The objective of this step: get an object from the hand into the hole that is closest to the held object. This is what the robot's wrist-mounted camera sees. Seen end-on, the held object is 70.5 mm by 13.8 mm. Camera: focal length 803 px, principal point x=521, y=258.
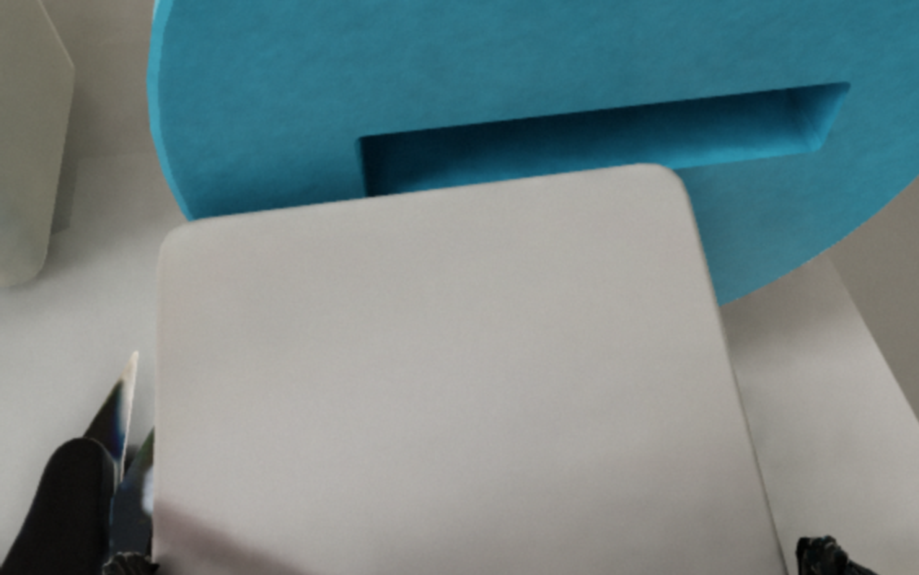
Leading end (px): x=429, y=209
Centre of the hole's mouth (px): x=607, y=144
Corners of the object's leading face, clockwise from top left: x=166, y=219, x=670, y=155, x=653, y=201, x=202, y=259
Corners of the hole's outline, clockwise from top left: x=352, y=137, x=853, y=80, x=819, y=150, x=366, y=207
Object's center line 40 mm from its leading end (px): x=464, y=499
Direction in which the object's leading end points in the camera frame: [-0.15, -0.91, 0.38]
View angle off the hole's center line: 49°
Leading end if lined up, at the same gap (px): x=615, y=167
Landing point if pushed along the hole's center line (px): x=425, y=186

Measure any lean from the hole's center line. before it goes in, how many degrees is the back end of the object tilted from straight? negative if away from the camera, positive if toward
-13°

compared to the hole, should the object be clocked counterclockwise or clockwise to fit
clockwise
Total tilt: 13°
